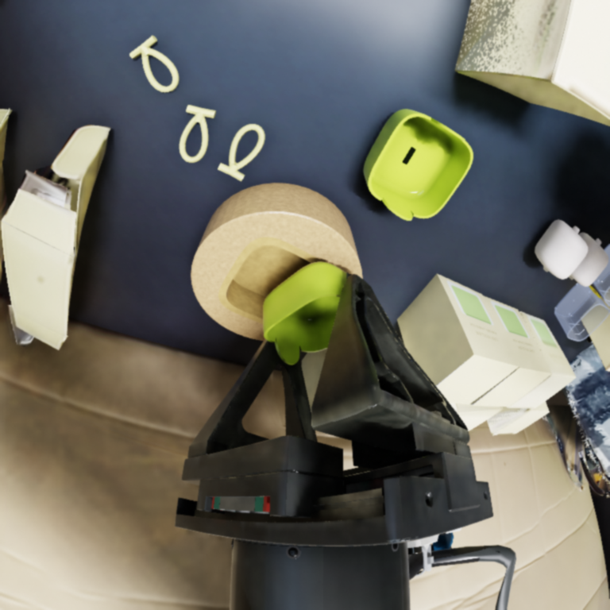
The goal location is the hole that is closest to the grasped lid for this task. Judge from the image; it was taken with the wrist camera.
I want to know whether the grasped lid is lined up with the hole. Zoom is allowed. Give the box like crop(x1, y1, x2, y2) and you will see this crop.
crop(160, 180, 420, 440)
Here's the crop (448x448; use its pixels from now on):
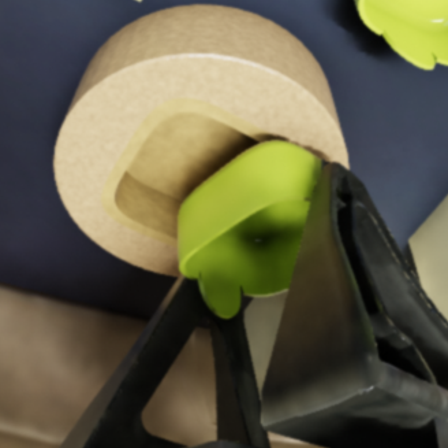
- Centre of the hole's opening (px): (200, 188)
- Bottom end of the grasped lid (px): (263, 190)
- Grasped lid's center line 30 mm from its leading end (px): (282, 282)
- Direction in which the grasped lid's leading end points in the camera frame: [-0.15, -0.82, 0.55]
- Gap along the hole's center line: 3.8 mm
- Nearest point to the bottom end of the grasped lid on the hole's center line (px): (199, 196)
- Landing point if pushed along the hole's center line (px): (262, 181)

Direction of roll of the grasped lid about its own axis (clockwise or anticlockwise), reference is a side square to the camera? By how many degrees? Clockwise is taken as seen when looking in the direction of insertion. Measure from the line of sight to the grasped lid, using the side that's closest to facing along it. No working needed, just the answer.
Anticlockwise, 36 degrees

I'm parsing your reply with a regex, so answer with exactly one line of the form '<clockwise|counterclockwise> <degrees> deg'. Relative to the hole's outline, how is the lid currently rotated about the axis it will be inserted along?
clockwise 11 deg

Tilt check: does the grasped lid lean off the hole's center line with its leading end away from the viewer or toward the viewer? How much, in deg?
Toward, 11 degrees

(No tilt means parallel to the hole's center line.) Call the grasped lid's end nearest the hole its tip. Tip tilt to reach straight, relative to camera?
11° away from the camera.

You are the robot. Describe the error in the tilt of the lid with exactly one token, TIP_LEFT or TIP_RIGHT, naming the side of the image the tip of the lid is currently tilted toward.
TIP_LEFT

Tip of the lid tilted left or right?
Left

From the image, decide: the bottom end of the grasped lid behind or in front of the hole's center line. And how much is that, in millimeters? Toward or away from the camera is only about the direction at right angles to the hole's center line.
In front, 2.4 mm

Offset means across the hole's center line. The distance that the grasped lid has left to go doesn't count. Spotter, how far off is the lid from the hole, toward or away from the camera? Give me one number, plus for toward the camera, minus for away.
+2.4 mm

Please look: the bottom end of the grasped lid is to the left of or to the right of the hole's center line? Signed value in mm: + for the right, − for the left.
18.5

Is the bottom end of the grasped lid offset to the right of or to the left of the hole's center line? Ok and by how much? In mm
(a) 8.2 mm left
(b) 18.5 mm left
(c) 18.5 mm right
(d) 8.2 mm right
c
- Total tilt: 13 degrees
